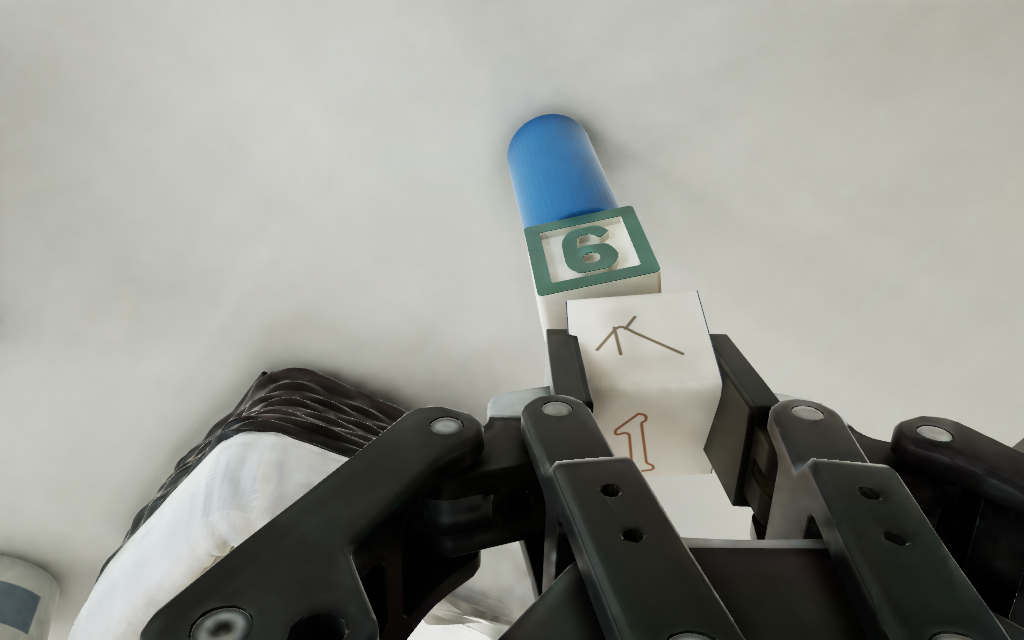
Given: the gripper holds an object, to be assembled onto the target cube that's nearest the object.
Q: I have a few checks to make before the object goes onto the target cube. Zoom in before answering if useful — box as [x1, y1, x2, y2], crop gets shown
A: [520, 200, 840, 520]
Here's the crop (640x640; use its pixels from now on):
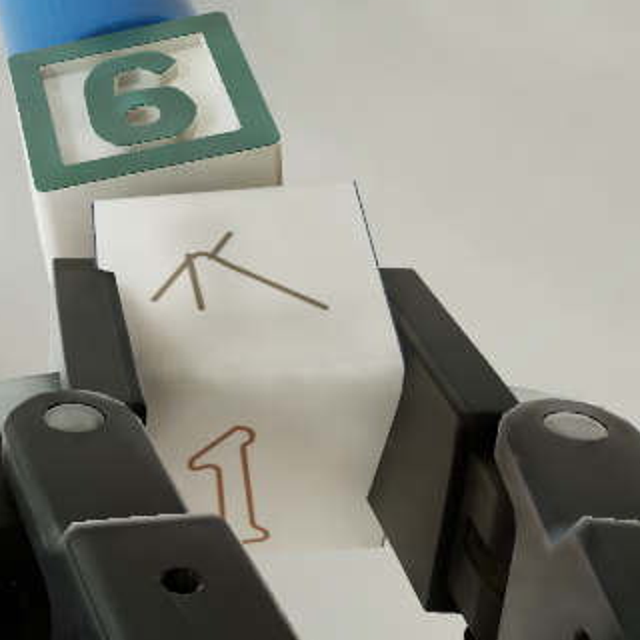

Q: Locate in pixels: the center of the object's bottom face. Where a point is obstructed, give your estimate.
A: (220, 281)

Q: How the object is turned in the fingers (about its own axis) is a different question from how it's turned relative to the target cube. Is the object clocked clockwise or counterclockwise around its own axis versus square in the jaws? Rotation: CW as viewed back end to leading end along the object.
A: Counterclockwise

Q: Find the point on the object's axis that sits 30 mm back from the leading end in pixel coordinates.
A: (256, 471)

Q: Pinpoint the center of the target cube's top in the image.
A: (170, 262)

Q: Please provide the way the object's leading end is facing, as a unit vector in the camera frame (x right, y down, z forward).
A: [0.00, -0.65, 0.76]

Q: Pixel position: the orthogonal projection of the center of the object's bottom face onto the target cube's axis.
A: (176, 281)

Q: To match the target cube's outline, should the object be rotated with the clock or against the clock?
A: against

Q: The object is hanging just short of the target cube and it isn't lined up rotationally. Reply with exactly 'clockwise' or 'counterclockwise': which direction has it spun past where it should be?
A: clockwise

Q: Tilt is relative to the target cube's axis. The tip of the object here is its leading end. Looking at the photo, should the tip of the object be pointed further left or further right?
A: It should be pointed further left.

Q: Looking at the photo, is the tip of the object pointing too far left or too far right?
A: It's pointing too far right.

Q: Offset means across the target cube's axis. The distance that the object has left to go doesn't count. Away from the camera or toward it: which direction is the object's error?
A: Away from the camera.

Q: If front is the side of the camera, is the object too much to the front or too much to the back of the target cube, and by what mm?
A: Too much to the back, 2.4 mm.

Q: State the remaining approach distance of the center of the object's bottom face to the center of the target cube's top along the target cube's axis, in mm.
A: 3.6 mm

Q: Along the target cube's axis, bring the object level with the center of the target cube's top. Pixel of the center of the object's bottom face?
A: (214, 262)

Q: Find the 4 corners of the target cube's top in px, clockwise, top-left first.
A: (34, 193), (284, 141), (292, 324), (68, 369)

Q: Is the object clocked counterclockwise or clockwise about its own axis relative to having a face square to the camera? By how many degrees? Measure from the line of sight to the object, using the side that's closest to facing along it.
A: Clockwise, 8°
